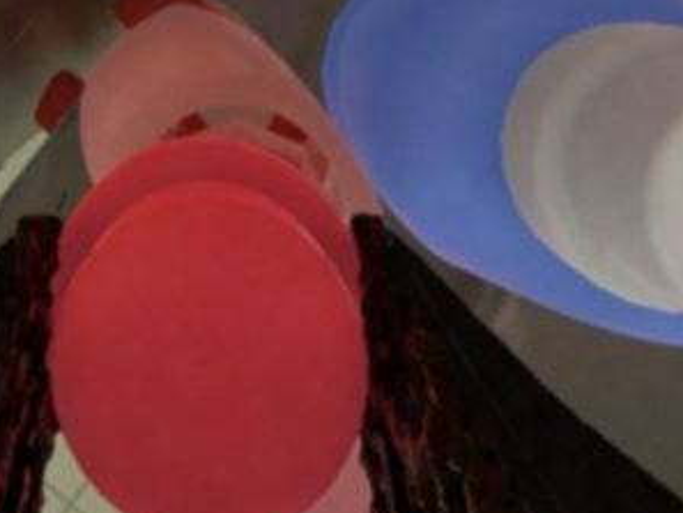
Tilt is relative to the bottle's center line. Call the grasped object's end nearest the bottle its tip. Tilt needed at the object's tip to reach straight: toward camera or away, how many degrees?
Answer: Toward, 7°
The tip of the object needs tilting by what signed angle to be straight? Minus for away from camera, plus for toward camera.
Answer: +7°
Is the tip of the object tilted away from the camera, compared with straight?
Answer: Yes
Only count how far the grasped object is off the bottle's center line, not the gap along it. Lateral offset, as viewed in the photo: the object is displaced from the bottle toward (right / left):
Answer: Left
